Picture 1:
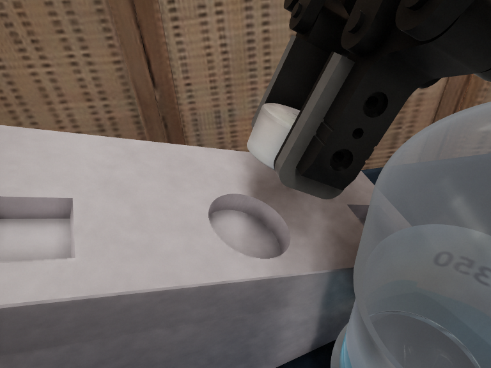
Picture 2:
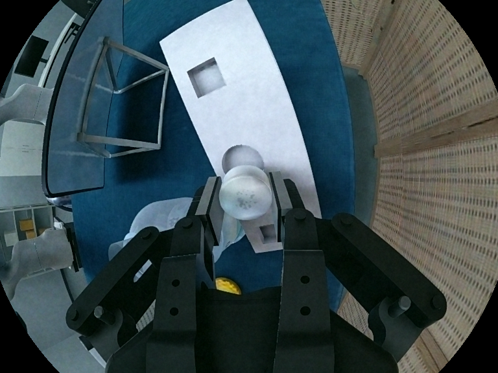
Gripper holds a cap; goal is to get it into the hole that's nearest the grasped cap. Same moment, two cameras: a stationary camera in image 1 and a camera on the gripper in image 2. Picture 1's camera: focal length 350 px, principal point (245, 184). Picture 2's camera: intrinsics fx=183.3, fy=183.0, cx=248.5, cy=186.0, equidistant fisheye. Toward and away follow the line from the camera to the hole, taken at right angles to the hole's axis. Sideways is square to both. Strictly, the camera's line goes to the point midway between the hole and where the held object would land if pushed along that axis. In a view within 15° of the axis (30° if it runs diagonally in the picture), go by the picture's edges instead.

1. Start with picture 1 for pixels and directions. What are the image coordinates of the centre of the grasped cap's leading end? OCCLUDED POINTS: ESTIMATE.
(286, 160)
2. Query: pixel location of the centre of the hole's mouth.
(250, 223)
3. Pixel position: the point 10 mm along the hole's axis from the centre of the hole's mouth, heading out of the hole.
(261, 203)
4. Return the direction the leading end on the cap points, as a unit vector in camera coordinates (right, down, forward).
[-0.35, 0.84, 0.41]
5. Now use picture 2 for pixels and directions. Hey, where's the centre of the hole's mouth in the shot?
(242, 165)
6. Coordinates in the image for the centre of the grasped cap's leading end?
(246, 187)
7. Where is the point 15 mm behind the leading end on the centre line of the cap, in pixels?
(245, 200)
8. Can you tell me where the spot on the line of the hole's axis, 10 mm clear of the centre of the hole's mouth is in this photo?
(239, 170)
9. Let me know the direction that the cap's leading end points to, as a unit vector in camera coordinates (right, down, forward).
[0.01, -0.48, 0.88]
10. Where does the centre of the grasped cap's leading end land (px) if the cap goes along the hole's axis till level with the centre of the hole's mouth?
(252, 170)
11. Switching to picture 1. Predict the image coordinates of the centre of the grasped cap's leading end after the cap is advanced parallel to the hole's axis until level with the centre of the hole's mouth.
(258, 212)
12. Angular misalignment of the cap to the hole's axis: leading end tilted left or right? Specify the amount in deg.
right, 4 deg
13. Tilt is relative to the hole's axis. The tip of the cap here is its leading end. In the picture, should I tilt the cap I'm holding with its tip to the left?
Yes
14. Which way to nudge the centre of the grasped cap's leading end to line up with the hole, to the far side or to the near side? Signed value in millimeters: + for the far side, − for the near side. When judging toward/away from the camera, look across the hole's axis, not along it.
-8.4
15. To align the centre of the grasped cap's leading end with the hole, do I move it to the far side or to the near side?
near side
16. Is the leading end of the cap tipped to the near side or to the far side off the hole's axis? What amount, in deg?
near side, 9 deg
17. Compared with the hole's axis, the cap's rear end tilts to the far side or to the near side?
far side
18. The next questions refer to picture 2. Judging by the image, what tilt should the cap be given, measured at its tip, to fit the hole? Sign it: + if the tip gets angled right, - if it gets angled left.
9°
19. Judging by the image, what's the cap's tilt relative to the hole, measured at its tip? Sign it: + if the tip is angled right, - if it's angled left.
-9°
